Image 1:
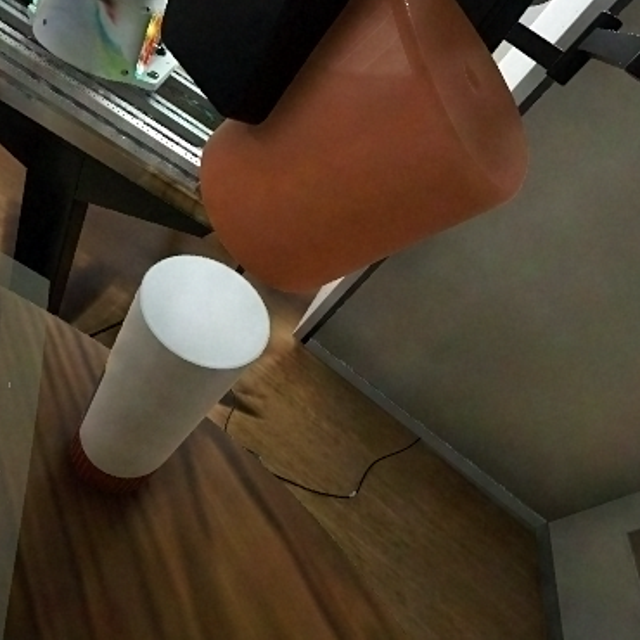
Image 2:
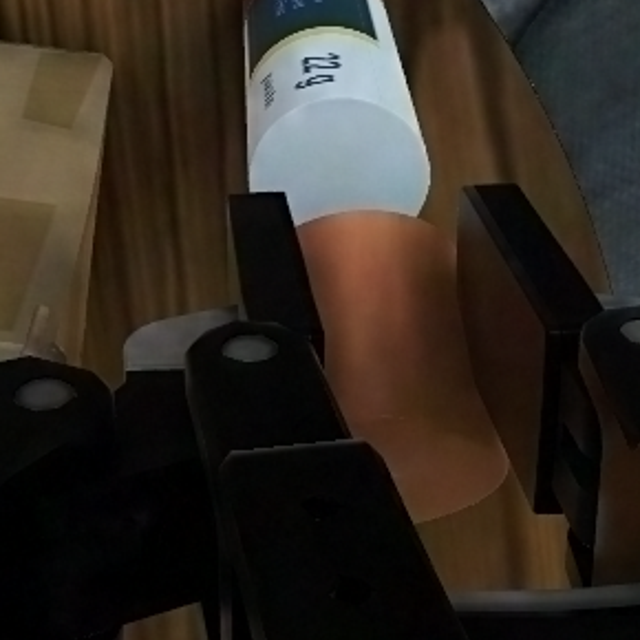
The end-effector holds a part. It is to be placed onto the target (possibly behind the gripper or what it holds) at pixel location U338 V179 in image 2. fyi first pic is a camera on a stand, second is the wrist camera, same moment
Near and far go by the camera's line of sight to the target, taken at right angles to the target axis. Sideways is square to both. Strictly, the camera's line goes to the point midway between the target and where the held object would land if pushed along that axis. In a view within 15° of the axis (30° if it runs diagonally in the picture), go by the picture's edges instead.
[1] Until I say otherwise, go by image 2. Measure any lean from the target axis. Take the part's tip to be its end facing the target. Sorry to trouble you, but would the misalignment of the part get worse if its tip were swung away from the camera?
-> No
